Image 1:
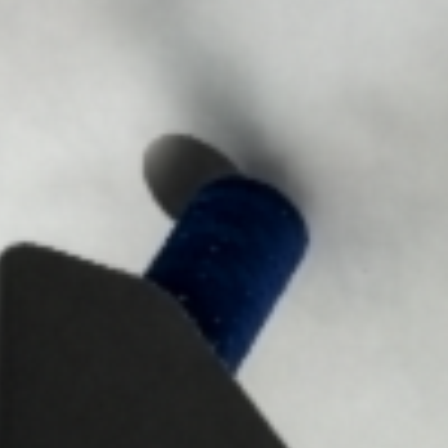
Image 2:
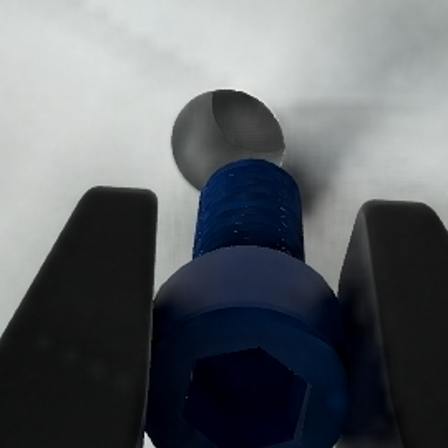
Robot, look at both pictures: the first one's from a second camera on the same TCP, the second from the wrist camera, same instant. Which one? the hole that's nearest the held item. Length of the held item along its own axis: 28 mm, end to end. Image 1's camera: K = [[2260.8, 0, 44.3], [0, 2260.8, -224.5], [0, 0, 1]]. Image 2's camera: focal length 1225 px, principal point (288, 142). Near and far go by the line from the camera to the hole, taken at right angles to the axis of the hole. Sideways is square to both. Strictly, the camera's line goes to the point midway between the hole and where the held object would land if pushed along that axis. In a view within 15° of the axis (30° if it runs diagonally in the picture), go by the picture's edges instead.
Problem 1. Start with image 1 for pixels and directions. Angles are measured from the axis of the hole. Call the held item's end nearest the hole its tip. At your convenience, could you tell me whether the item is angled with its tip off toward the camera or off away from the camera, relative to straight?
Away

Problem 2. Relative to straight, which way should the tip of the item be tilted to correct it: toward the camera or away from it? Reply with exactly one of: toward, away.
toward

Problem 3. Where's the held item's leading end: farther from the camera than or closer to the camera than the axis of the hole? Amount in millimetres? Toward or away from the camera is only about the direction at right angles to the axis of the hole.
closer, 3 mm

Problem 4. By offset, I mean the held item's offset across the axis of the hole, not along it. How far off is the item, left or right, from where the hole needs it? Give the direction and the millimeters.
4 mm right

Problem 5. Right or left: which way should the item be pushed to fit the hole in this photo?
It should be pushed to the left.

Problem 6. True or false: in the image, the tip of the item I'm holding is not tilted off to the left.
False
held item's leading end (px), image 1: (250, 224)
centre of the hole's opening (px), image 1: (198, 190)
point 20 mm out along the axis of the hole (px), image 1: (29, 387)
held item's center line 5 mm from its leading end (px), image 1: (223, 268)
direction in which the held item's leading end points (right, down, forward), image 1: [0.43, -0.41, 0.81]
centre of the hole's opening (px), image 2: (227, 145)
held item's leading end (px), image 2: (250, 202)
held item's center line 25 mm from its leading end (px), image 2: (245, 371)
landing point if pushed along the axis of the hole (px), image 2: (253, 198)
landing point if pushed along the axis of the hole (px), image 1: (259, 213)

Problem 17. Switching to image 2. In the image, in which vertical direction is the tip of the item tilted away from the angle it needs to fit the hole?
Up
